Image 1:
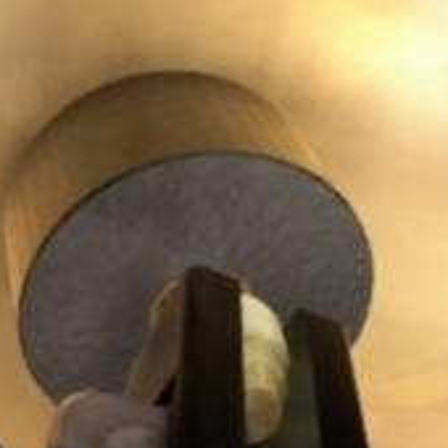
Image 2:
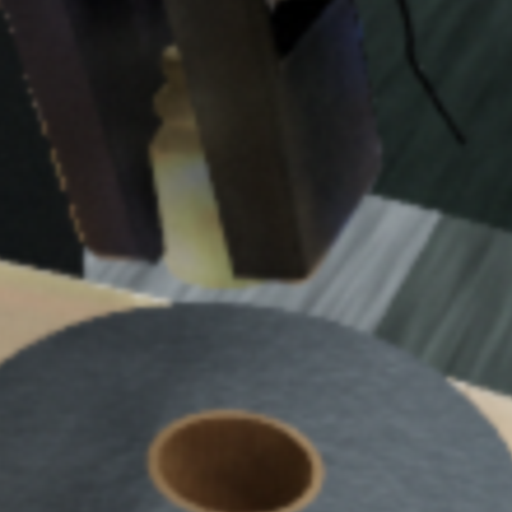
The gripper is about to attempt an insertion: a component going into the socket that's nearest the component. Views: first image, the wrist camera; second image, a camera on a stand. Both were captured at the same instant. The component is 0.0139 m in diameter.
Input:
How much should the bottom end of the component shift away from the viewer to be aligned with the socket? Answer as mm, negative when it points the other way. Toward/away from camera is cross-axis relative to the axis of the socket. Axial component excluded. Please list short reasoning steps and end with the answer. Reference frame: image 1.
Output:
Image 1: leading end at [228, 333], socket at [203, 315]
Image 2: leading end at [238, 261], socket at [235, 464]
Let g be the gap along the axis, d the offset away from image 1's camera, and s the offset to the right in image 1
s ≈ 2.4 mm
In image 1 it looks 3.6 mm out along the axis: 0.63 g + 0.78 d - 0.01 s = 3.6
In image 2 it looks 18.8 mm out along the axis: 0.78 g - 0.58 d + 0.26 s = 18.8
Solving: g = 16.7 mm, d = -8.9 mm
Answer: 8.9

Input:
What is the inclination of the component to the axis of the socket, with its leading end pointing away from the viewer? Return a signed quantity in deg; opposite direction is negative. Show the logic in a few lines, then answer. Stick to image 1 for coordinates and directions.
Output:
If it were straight, the component would be seen about 40° from end-on
It's seen about 29° from end-on
Its back end leans 40 - 29 = 11° toward the viewer, so its leading end points away from the viewer
Answer: 11

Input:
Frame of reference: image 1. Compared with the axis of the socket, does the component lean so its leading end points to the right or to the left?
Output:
Right
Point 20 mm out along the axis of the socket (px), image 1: [238, 397]
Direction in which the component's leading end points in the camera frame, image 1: [-0.21, -0.17, 0.96]
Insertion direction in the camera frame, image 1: [-0.36, -0.31, 0.88]
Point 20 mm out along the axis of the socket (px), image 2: [251, 287]
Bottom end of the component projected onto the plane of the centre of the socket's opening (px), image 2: [226, 405]
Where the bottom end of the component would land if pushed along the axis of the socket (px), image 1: [199, 266]

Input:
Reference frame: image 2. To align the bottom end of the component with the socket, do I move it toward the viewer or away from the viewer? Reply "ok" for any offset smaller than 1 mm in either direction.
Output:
Toward

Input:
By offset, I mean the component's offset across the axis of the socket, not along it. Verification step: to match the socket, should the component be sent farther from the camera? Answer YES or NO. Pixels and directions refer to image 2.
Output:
NO
